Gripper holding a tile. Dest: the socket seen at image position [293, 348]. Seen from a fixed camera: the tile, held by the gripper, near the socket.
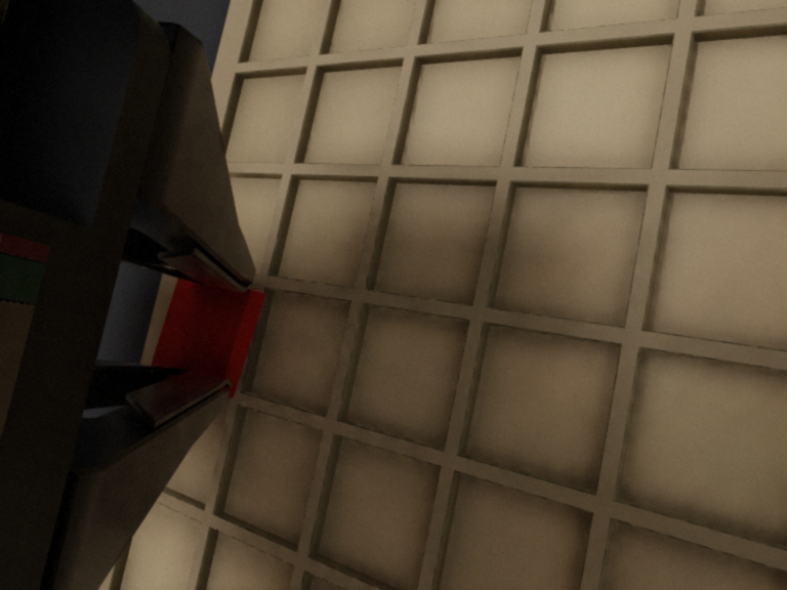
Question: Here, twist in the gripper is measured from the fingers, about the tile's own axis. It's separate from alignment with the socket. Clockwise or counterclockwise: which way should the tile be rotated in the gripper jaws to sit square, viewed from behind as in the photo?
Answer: Counterclockwise

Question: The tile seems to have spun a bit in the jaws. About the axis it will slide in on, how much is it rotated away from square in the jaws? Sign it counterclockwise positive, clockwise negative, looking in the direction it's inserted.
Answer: -6°

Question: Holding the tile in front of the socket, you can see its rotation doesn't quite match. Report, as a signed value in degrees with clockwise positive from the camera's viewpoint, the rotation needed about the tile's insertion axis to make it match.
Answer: -6 degrees

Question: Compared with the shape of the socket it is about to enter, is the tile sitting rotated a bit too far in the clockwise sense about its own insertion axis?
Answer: Yes

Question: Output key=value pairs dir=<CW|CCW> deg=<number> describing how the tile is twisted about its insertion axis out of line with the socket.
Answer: dir=CW deg=6

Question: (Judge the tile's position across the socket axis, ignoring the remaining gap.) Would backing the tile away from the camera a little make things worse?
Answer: Yes
